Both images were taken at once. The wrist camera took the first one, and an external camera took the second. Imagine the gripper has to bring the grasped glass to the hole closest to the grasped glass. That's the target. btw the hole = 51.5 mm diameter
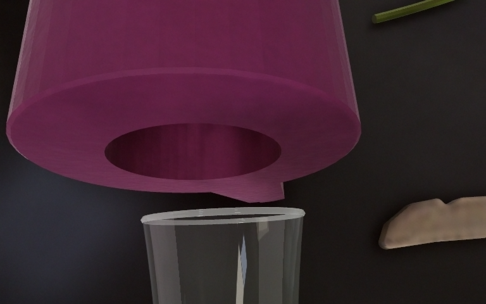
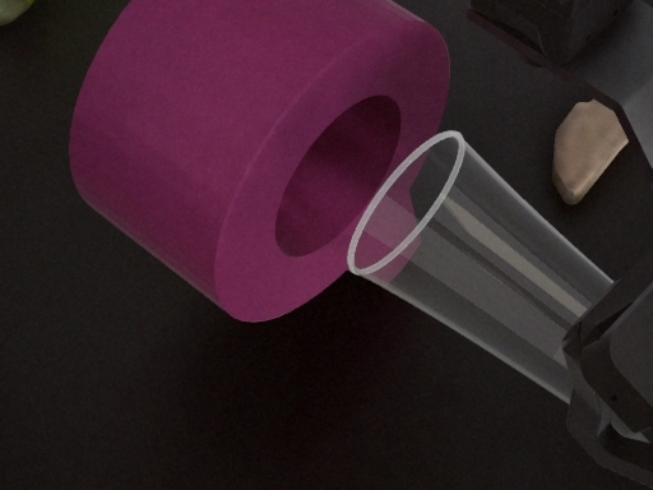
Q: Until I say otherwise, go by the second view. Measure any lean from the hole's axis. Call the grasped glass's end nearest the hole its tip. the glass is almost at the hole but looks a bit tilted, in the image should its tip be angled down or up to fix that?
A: its tip should be angled down.
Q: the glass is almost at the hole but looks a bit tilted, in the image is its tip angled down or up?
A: its tip is angled up.
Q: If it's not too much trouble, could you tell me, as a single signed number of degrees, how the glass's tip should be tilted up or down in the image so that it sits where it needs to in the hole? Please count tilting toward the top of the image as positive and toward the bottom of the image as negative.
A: -3°
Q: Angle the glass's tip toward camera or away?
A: away
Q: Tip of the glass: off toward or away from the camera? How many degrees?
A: Toward, 4°
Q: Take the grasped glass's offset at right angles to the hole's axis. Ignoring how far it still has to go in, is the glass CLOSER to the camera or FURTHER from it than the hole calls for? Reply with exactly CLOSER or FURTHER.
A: FURTHER
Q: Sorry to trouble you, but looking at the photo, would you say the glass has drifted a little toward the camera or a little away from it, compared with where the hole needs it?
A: away
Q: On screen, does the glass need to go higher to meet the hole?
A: No
